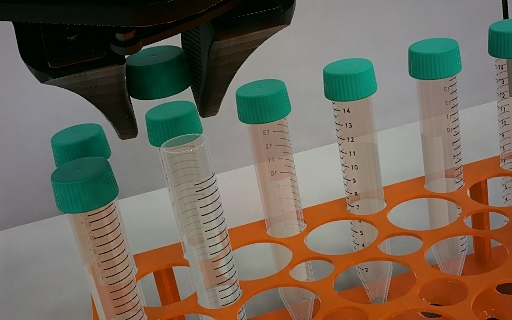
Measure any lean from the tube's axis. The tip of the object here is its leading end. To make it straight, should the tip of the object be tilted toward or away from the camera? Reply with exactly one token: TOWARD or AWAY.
TOWARD
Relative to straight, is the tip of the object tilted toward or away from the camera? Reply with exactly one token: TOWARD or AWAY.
AWAY
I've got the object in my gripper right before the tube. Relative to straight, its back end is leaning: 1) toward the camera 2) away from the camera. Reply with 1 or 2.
1
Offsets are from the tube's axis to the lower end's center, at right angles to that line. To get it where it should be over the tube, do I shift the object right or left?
right
